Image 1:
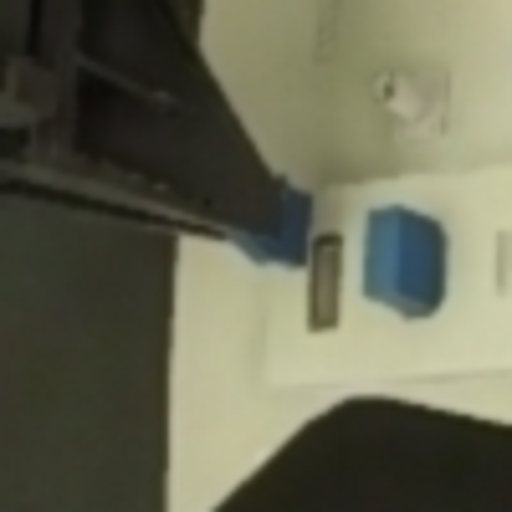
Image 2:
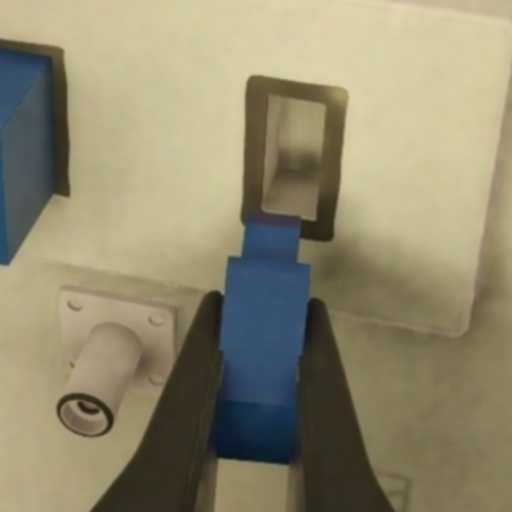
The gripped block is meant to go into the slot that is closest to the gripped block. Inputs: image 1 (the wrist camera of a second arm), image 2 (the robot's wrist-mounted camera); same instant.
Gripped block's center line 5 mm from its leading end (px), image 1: (287, 227)
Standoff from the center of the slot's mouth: 9.5 mm
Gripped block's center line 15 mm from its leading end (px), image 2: (259, 359)
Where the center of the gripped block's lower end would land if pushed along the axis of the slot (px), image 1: (327, 243)
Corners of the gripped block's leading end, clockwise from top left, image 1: (299, 198), (313, 195), (306, 268), (292, 270)
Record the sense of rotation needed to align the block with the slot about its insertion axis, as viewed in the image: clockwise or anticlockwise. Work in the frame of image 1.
anticlockwise
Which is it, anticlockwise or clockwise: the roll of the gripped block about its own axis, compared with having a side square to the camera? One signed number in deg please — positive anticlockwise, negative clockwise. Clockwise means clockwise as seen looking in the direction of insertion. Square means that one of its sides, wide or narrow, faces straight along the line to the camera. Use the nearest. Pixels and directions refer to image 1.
16
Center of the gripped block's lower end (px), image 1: (302, 233)
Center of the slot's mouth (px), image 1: (324, 282)
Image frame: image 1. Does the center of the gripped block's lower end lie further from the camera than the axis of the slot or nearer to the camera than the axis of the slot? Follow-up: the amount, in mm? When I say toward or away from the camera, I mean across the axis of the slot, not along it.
2.6 mm further
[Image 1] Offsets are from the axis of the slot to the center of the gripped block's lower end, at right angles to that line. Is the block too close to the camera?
No.
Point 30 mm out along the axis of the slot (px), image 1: (242, 248)
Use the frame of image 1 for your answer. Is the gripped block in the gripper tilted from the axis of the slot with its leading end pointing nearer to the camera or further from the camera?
Nearer
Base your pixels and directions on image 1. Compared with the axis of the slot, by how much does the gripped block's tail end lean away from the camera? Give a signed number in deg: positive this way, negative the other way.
9
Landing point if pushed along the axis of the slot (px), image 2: (284, 221)
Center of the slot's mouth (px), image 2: (291, 161)
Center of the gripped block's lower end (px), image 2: (268, 269)
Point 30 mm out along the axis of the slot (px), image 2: (235, 326)
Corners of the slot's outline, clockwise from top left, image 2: (266, 93), (326, 103), (316, 226), (259, 216)
